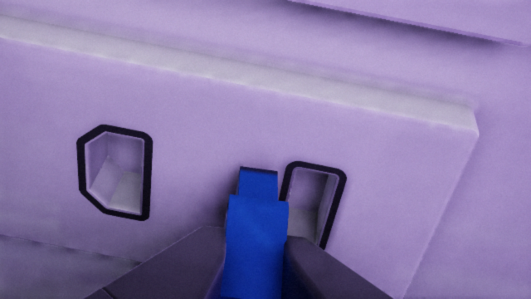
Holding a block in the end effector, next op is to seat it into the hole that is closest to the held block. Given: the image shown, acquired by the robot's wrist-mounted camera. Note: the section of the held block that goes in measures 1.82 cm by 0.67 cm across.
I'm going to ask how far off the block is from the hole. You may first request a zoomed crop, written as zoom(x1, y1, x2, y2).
zoom(160, 39, 420, 299)
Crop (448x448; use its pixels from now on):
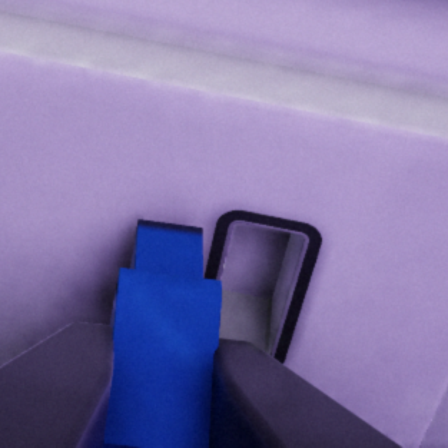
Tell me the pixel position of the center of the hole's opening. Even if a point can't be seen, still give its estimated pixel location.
x=252, y=296
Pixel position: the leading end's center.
x=157, y=289
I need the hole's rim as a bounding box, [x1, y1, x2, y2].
[203, 222, 305, 362]
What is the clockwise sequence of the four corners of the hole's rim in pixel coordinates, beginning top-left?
x=234, y=222, x=305, y=236, x=267, y=362, x=203, y=350
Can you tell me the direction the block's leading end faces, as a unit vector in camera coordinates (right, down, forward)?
[0.01, -0.59, 0.81]
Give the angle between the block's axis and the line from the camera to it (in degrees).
42 deg
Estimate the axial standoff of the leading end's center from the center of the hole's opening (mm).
2.9 mm
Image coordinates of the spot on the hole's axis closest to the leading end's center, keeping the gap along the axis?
x=250, y=314
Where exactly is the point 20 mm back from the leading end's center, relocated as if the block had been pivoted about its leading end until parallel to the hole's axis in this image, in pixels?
x=127, y=437
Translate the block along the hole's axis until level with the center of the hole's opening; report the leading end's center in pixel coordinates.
x=161, y=271
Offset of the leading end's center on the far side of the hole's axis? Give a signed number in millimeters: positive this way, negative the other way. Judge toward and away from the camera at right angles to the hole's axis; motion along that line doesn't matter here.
-1.7
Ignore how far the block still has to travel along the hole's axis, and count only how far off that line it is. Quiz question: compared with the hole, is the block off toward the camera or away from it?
Toward it
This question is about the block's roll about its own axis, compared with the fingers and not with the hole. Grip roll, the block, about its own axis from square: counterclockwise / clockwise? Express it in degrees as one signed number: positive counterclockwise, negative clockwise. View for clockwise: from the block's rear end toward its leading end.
-1
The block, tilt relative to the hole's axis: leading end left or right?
left
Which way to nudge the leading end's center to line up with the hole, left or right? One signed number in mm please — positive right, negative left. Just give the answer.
10.2
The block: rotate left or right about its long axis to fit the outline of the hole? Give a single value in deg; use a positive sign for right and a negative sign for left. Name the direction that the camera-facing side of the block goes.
0
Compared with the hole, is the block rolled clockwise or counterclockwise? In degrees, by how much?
0 deg
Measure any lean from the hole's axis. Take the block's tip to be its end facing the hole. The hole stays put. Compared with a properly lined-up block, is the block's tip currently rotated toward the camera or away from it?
The tip is rotated 2° away from the camera.
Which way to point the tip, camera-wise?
Toward the camera.
